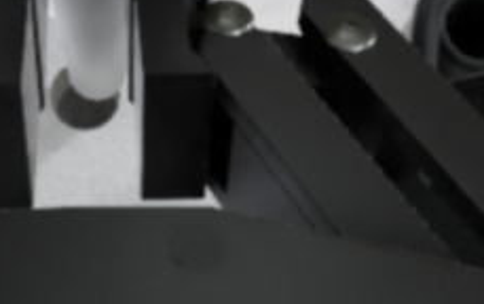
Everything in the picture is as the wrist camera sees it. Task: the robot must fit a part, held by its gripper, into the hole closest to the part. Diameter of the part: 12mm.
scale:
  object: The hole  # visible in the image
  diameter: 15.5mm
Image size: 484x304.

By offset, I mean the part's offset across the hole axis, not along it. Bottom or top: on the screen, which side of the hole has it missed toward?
top
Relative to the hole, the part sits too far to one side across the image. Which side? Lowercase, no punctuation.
right
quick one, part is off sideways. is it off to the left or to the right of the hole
to the right
